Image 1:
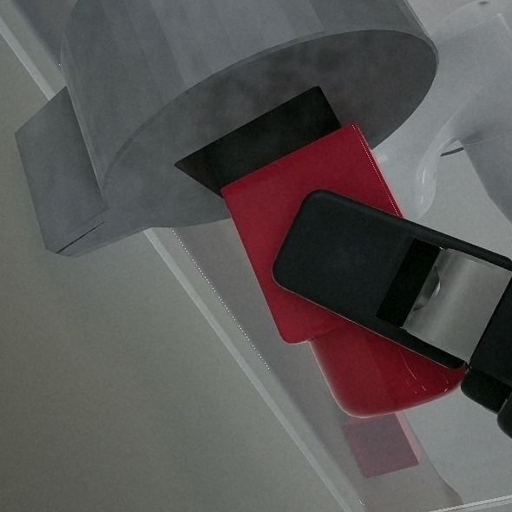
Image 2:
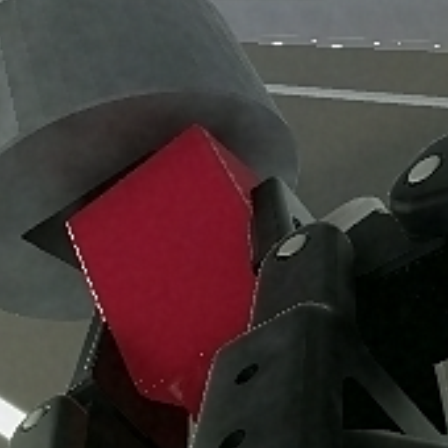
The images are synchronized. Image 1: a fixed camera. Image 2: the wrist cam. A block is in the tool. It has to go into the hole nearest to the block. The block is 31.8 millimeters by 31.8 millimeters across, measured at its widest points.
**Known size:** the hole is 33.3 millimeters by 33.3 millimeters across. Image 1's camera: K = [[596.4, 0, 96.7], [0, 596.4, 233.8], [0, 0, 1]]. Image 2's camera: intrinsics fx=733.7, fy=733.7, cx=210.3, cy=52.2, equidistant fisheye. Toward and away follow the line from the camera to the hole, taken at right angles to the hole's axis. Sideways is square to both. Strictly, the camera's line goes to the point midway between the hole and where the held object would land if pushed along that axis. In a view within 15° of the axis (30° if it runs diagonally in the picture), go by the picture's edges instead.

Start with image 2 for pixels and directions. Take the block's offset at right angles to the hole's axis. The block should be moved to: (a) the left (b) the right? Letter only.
a
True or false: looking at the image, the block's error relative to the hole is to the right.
True
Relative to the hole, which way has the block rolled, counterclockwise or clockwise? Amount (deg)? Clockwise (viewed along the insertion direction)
1° counterclockwise
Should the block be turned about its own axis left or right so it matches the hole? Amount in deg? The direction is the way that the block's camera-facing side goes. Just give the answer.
1° right
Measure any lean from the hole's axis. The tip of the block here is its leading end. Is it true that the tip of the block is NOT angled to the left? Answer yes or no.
no
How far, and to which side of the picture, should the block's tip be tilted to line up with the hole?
4° to the right
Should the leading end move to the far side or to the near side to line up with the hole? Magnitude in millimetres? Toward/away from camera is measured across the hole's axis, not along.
7.9 mm to the far side
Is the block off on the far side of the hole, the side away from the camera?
No
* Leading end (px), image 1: [299, 171]
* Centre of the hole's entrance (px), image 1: [264, 150]
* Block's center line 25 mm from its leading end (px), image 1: [343, 266]
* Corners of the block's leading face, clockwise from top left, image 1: [218, 189], [354, 120], [374, 155], [258, 209]
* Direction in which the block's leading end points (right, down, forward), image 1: [-0.30, -0.90, 0.30]
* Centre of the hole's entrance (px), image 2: [129, 226]
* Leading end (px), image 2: [172, 204]
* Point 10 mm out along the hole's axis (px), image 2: [143, 264]
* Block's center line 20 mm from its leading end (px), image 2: [213, 284]
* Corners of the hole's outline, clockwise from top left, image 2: [18, 236], [153, 148], [231, 213], [111, 287]
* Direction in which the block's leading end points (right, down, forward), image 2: [-0.40, -0.61, 0.68]
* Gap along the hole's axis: 4.0 mm
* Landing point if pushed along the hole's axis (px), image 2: [166, 189]
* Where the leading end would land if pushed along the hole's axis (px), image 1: [293, 157]
